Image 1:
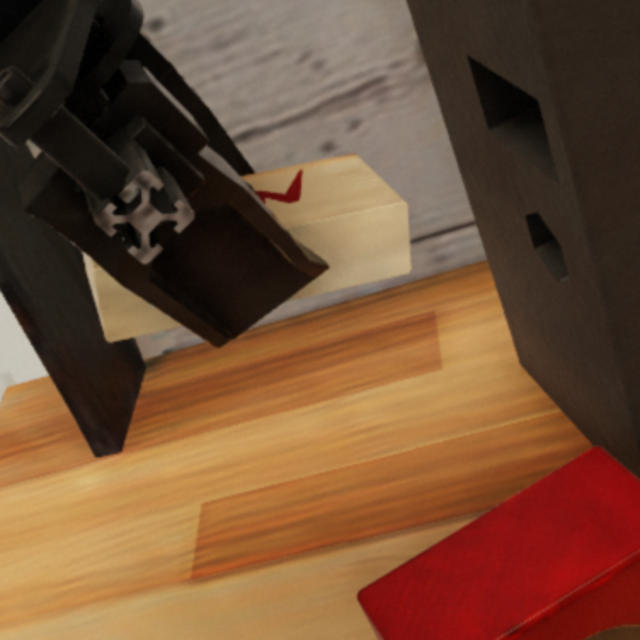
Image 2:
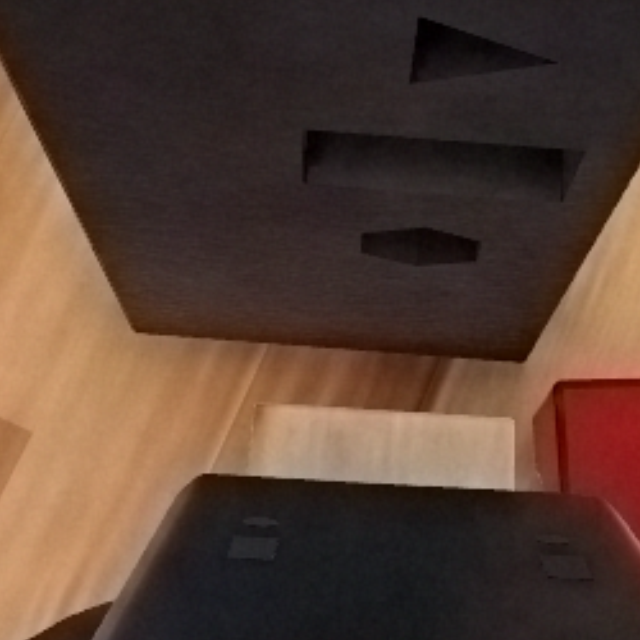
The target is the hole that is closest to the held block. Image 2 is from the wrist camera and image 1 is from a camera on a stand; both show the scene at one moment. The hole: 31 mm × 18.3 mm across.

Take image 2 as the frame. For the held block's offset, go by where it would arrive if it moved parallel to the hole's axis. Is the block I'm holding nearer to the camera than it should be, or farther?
It's farther than it should be.
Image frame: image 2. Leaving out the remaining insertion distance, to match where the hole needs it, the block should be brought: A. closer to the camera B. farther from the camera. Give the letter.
A
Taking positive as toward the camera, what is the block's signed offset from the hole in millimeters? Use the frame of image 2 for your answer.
-8.4 mm
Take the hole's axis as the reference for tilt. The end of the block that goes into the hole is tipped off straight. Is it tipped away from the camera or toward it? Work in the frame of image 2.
away
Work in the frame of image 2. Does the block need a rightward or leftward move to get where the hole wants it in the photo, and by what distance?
Rightward, 4.5 mm
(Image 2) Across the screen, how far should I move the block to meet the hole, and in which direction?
4.5 mm to the right
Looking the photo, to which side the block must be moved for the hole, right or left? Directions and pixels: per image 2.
Right
